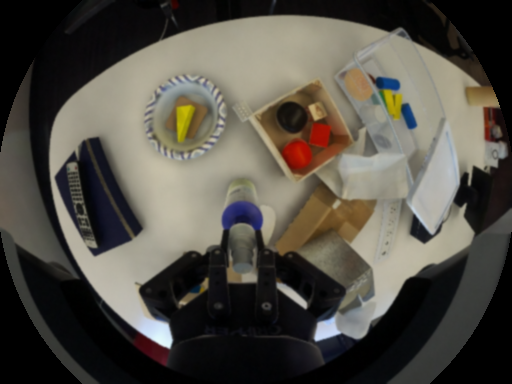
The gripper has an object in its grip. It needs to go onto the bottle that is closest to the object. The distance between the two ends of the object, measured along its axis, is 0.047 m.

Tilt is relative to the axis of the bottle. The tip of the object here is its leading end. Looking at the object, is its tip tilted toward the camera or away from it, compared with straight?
toward
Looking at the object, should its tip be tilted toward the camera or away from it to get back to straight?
away
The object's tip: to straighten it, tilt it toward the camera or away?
Away, by 9°.
